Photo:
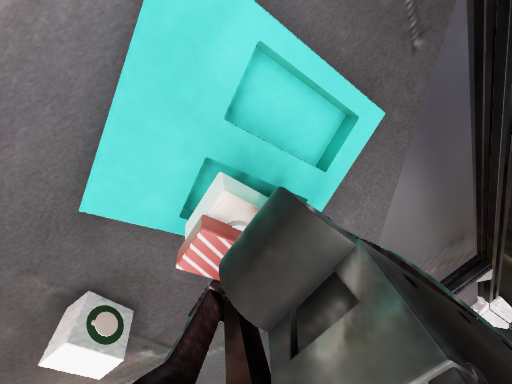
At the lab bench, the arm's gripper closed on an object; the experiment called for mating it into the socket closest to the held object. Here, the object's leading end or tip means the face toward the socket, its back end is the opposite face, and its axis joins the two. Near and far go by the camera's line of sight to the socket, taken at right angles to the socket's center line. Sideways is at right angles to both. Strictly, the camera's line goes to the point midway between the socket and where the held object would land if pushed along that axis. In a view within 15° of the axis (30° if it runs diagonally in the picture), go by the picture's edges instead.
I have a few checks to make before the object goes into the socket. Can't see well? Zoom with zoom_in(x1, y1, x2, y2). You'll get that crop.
zoom_in(130, 90, 370, 330)
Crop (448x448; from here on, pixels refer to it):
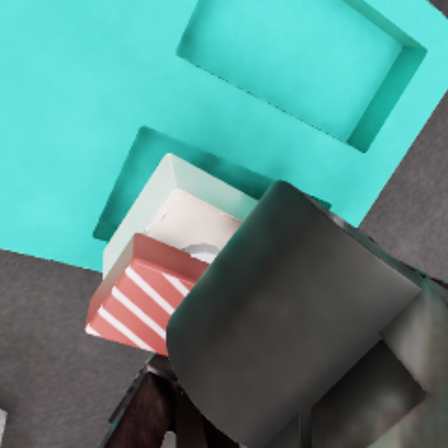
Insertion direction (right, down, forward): [-0.30, -0.42, 0.86]

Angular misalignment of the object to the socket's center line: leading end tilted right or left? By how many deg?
Right, 7°
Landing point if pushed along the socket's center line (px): (226, 230)
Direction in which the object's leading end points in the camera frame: [-0.19, -0.48, 0.86]
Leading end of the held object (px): (237, 249)
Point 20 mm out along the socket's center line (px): (242, 253)

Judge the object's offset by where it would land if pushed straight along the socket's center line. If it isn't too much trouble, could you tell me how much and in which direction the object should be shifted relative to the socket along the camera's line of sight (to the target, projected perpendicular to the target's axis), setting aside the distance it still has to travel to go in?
4 mm toward the camera

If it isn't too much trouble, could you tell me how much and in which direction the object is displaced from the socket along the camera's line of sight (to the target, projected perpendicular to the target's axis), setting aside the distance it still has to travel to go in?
4 mm away from the camera

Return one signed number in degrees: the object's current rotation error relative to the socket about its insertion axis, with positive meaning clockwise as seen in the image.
6

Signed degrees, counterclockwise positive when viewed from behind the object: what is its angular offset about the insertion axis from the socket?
-6
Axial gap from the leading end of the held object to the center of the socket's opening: 12 mm
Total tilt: 7°
